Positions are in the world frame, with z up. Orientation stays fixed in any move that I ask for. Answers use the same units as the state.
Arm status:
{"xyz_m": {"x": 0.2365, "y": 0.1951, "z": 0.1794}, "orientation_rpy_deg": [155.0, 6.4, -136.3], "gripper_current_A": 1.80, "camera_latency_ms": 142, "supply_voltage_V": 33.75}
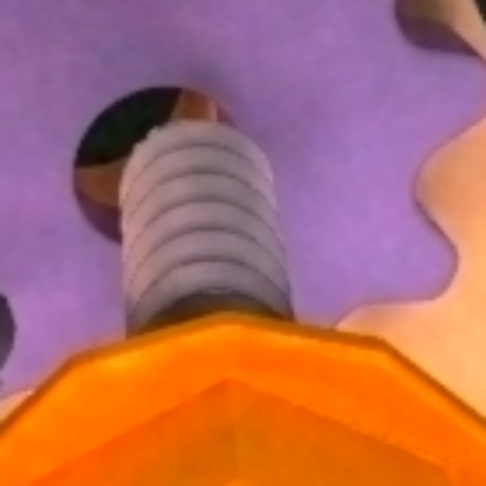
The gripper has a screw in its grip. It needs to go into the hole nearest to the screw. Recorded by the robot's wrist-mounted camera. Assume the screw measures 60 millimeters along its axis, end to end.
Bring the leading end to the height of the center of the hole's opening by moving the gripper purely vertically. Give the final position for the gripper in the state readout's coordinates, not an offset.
{"x": 0.2365, "y": 0.1951, "z": 0.1750}
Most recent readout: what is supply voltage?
33.75 V
